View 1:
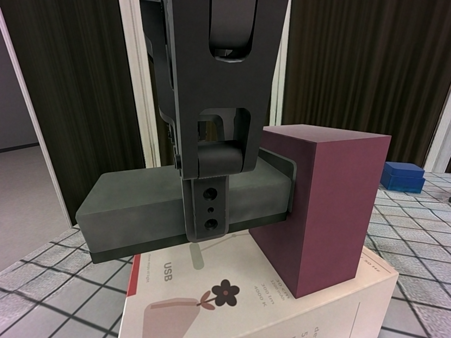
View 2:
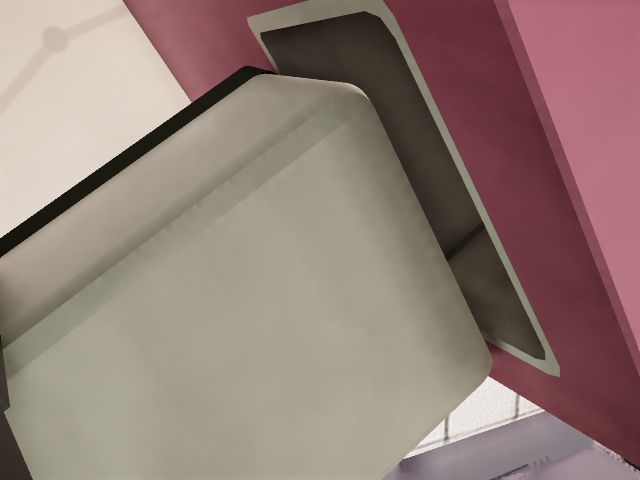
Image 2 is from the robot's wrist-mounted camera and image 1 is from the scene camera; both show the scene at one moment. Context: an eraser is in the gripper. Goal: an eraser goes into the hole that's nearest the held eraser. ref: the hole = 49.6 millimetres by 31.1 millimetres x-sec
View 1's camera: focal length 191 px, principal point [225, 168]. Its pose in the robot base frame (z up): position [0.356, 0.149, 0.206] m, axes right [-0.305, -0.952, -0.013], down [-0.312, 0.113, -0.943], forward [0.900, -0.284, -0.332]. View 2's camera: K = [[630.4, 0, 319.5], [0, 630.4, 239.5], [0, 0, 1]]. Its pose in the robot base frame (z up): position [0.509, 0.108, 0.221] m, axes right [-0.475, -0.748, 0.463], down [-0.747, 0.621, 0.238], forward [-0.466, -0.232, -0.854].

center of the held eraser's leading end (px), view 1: [271, 184]
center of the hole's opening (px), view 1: [271, 174]
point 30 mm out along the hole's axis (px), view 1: [232, 179]
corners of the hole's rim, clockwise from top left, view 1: [256, 147], [294, 163], [289, 209], [255, 182]
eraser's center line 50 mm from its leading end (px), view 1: [203, 195]
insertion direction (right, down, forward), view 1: [0.95, -0.11, 0.28]
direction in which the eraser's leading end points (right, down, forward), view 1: [0.95, -0.13, 0.28]
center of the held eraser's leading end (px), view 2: [378, 212]
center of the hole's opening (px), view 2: [400, 193]
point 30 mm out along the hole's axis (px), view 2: [218, 346]
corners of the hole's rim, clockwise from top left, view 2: [255, 29], [381, 8], [552, 367], [410, 293]
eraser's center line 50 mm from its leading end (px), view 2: [78, 459]
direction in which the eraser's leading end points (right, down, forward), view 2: [0.76, -0.62, 0.22]
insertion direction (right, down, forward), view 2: [0.75, -0.62, 0.23]
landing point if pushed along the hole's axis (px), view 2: [386, 206]
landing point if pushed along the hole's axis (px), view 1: [273, 184]
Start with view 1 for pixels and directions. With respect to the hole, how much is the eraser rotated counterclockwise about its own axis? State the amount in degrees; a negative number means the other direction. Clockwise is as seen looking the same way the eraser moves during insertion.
-5
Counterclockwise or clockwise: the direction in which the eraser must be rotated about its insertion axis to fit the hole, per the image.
counterclockwise
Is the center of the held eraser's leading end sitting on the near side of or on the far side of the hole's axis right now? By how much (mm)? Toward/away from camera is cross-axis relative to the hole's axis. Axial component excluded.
near side, 0.6 mm
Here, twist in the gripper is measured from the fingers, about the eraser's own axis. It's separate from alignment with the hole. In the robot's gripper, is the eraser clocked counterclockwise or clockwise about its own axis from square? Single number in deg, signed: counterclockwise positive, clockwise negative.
-2
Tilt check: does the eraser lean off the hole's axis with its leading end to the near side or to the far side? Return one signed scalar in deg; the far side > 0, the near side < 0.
-1
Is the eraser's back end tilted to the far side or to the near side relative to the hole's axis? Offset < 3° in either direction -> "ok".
ok
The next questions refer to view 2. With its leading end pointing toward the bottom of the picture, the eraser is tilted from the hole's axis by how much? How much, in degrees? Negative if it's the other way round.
1
